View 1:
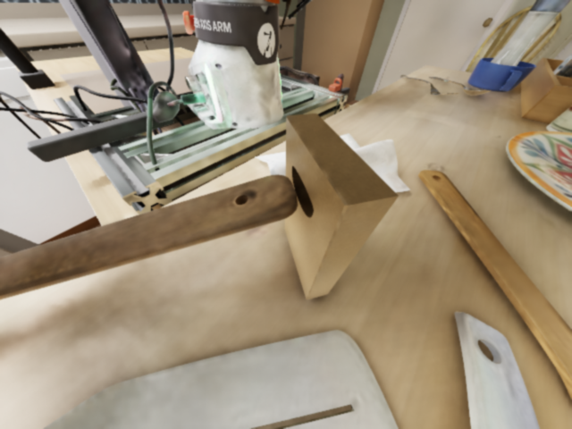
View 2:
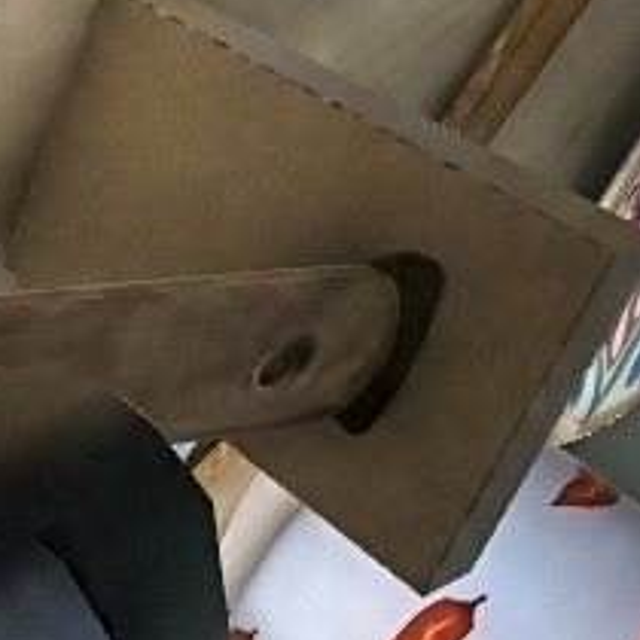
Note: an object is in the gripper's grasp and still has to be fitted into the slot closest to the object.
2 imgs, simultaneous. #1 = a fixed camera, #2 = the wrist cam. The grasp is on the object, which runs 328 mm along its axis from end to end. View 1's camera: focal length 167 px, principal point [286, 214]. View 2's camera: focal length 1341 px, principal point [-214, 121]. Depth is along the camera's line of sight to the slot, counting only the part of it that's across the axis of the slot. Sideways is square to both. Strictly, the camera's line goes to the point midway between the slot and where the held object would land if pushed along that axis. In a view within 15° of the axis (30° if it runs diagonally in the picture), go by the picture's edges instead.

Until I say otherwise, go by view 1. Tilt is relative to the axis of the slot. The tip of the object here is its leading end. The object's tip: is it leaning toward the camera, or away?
toward

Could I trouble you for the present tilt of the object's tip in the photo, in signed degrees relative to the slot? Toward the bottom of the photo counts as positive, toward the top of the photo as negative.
-7°

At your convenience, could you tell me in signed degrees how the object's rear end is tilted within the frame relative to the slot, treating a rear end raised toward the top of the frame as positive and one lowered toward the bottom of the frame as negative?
-7°
